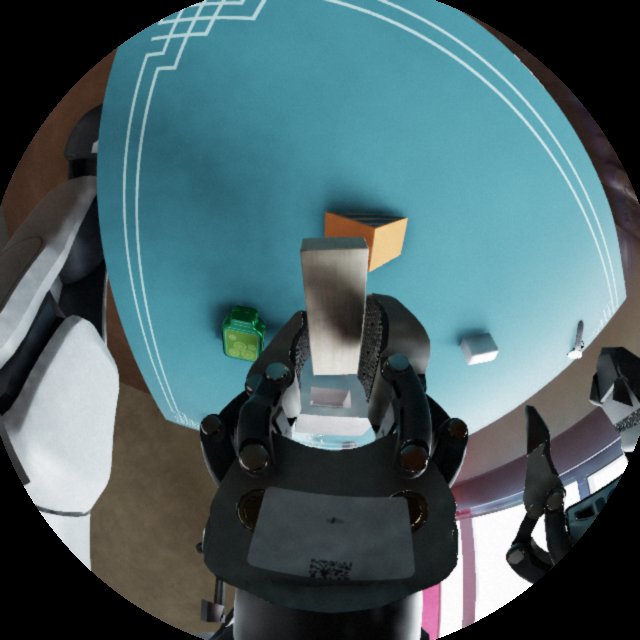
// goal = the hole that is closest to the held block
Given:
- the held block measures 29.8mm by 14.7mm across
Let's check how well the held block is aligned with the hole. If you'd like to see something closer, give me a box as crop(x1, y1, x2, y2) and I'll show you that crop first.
crop(200, 180, 480, 460)
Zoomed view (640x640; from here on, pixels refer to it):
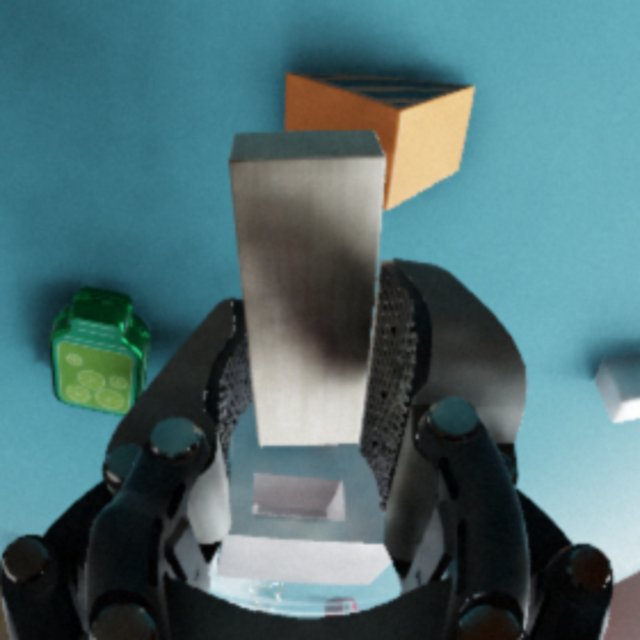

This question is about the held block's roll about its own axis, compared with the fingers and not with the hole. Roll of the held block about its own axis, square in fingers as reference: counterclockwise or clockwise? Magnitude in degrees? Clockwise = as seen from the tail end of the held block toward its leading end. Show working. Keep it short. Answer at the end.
Across its leading end, its midline runs from (259, 427) to (356, 424)
Square in the fingers, that would run from (259, 426) to (356, 425)
So it's rolled about 2° counterclockwise
So: counterclockwise, 2°

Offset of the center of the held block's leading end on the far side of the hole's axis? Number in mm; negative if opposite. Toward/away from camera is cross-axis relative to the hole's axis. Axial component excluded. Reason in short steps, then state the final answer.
Leading end at (308, 426), hole at (299, 496)
Gap along the axis ≈ 25.9 mm
Pushed straight in, it lands at (292, 468)
Its miss has a component of 24.5 px to the far side
Scale that way ≈ 2.51 px/mm
Offset = 24.5 / 2.51 = 9.8 mm
So: 9.8

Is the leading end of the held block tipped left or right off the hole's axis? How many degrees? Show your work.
Leading end at (308, 426)
50 mm back along its center line: (307, 299)
If it were straight, that would be at (349, 307)
The difference has a component of 41.8 px left
At about 4.15 px/mm, that's 41.8 / 4.15 = 10.1 mm
Its tail end leans asin(10.1 / 50) = 12° that way, so its leading end points right
So: right, 12°
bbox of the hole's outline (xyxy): [252, 472, 345, 520]
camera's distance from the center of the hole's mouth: 18.2 cm
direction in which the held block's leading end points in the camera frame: [0.05, 0.75, 0.66]
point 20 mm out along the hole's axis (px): (312, 467)
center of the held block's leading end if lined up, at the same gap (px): (316, 457)
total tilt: 12°
